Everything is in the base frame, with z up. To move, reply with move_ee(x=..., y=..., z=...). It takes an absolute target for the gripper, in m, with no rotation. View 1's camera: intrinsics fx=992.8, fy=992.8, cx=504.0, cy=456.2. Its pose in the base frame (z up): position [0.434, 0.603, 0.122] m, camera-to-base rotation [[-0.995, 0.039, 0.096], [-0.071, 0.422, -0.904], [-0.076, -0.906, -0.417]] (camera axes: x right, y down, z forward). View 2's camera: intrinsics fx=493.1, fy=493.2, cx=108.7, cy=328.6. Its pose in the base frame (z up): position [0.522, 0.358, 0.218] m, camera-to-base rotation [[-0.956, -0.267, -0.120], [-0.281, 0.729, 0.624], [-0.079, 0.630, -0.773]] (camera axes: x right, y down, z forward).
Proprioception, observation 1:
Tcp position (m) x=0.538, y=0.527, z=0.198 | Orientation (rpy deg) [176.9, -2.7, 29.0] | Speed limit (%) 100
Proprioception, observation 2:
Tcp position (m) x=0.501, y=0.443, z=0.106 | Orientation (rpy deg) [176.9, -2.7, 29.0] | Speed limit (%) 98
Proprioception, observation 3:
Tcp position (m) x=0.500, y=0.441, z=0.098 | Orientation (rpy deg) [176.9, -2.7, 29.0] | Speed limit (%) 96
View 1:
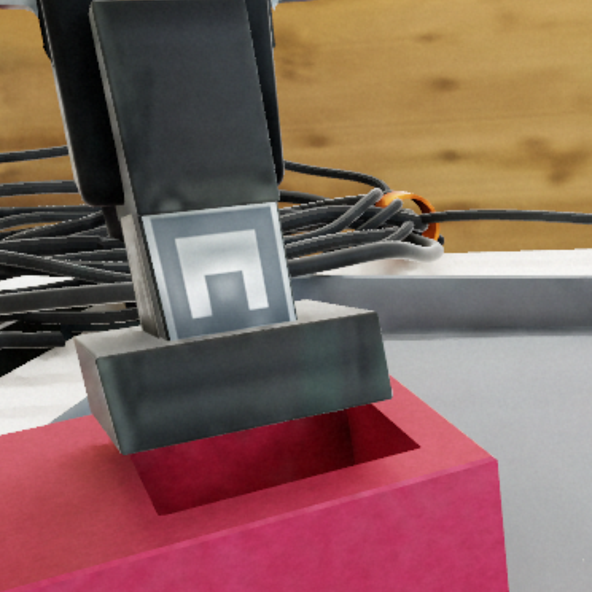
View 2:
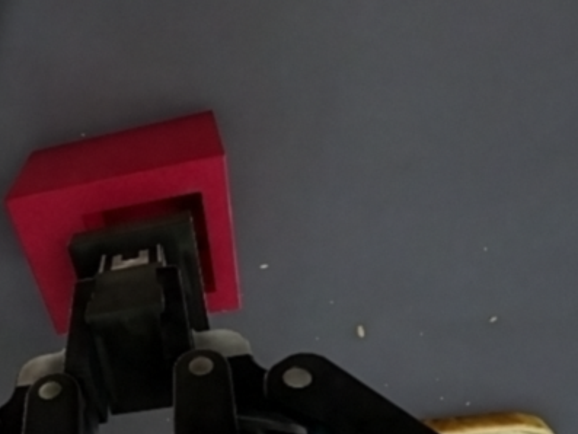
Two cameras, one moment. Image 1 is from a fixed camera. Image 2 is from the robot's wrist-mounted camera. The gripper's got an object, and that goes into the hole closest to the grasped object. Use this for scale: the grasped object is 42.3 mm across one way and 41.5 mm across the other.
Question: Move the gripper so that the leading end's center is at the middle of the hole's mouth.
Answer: move_ee(x=0.498, y=0.436, z=0.091)

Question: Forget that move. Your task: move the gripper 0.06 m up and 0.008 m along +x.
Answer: move_ee(x=0.508, y=0.441, z=0.158)

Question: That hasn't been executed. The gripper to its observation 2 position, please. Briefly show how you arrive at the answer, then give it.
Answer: Now at x=0.500, y=0.441, z=0.098
Move by x=0.001, y=0.002, z=0.008
x: 0.500 + 0.001 = 0.501
y: 0.441 + 0.002 = 0.443
z: 0.098 + 0.008 = 0.106
So: move_ee(x=0.501, y=0.443, z=0.106)
